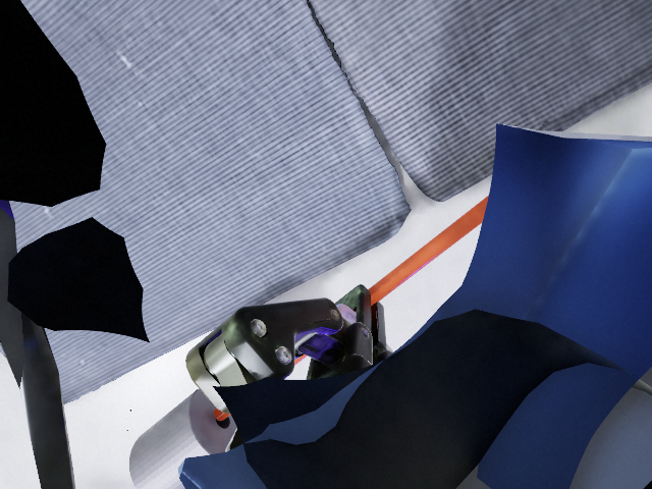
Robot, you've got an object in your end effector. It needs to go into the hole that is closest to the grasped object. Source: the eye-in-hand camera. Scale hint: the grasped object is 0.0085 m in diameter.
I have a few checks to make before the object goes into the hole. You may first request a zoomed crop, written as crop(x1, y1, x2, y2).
crop(170, 370, 280, 480)
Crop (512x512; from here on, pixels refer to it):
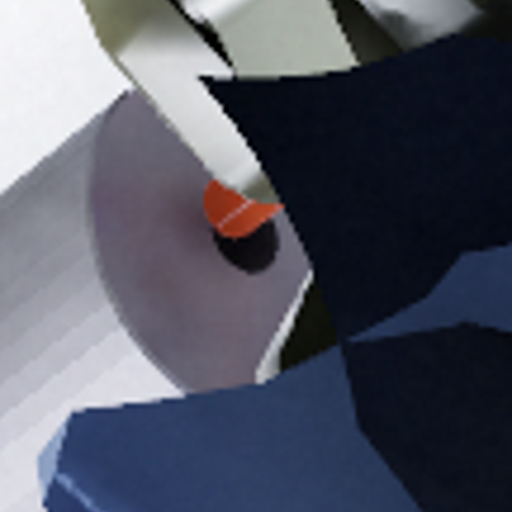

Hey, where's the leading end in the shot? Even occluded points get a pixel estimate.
(228,207)

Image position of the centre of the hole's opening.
(245,231)

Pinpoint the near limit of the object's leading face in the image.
(209,221)

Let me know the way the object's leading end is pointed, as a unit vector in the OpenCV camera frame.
[-0.73, 0.62, 0.29]

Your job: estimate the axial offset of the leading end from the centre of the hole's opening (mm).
1.5

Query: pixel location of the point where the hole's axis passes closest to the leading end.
(252,226)

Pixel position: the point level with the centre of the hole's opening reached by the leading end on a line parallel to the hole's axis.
(221,213)

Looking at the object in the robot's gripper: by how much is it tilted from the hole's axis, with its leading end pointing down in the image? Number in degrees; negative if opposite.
0

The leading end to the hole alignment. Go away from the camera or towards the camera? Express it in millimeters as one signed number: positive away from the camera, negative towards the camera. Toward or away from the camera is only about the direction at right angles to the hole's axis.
1.8

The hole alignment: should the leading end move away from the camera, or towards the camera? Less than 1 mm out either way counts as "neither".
away
